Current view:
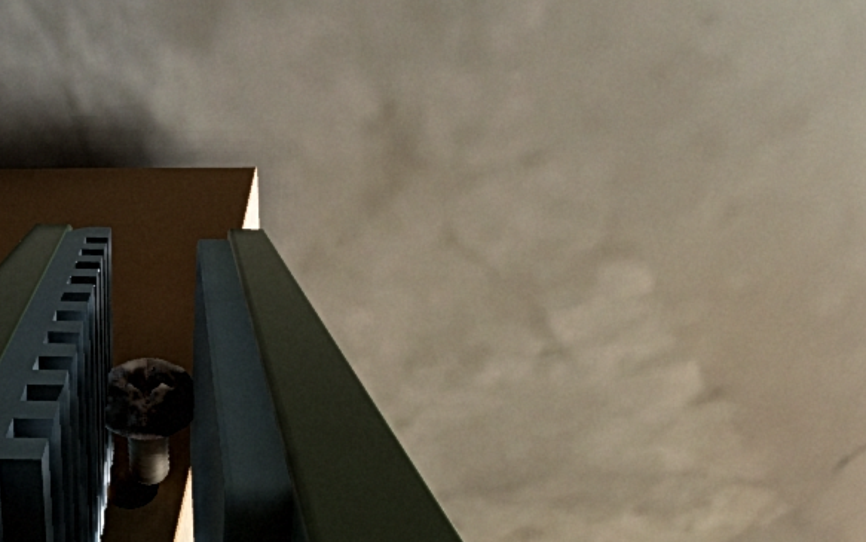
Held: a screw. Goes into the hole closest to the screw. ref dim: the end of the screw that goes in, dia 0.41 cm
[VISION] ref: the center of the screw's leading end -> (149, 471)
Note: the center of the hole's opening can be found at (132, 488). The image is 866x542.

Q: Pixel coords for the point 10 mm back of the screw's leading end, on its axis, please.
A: (147, 405)
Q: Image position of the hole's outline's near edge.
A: (136, 508)
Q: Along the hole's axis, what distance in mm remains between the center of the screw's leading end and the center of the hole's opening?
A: 1.8 mm
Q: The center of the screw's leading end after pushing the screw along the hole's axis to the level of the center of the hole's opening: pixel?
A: (151, 481)
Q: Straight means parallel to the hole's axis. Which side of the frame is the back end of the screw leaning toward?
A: Right
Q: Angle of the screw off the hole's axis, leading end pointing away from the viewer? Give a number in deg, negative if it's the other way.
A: 2.0
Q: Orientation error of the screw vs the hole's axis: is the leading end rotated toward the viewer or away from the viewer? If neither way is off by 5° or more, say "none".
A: none
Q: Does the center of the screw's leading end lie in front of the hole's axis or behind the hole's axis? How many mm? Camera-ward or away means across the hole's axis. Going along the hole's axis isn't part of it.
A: Behind, 0.3 mm
